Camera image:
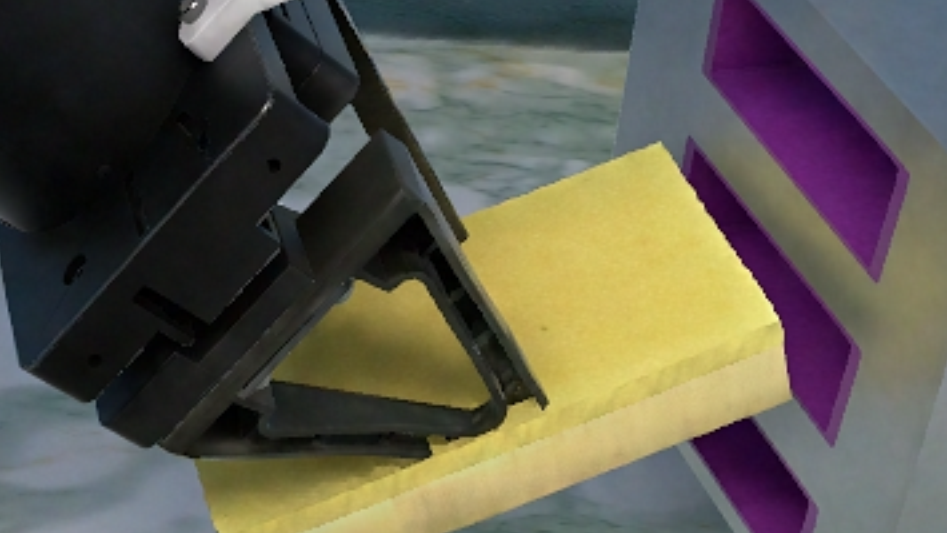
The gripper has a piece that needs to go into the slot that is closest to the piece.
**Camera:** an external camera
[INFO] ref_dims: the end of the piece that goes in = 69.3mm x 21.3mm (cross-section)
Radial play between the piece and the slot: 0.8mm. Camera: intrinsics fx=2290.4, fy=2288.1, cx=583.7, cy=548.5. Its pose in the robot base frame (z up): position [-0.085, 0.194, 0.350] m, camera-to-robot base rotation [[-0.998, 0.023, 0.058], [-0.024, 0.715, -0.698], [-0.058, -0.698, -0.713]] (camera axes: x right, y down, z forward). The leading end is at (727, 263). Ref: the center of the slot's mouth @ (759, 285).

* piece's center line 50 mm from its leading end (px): (499, 351)
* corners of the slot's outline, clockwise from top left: (695, 145), (851, 343), (827, 436), (677, 234)
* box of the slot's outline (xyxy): [677, 145, 851, 436]
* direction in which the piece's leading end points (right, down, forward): [0.93, -0.36, 0.08]
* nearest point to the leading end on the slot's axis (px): (735, 289)
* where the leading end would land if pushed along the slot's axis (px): (751, 260)
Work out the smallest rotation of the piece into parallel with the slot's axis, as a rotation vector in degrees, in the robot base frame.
[7, -18, 5]
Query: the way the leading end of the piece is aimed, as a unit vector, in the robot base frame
[-0.93, -0.34, 0.14]
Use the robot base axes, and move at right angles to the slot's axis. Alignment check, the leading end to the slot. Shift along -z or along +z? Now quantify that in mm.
-z, 3.0 mm
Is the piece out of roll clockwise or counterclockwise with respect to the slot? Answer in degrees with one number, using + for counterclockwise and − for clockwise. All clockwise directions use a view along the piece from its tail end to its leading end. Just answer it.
4
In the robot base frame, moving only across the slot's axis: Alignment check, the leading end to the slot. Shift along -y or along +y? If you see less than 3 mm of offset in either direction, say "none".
+y
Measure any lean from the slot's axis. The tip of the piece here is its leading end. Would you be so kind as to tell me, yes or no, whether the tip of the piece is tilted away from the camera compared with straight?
No
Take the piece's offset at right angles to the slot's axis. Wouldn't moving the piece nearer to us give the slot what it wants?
Yes
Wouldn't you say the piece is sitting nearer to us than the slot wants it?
No
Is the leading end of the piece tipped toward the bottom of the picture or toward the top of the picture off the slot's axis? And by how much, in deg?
up, 13°
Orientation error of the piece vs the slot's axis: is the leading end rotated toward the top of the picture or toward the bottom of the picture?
up
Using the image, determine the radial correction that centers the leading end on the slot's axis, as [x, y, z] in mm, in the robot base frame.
[-1.4, 4.6, -3.0]
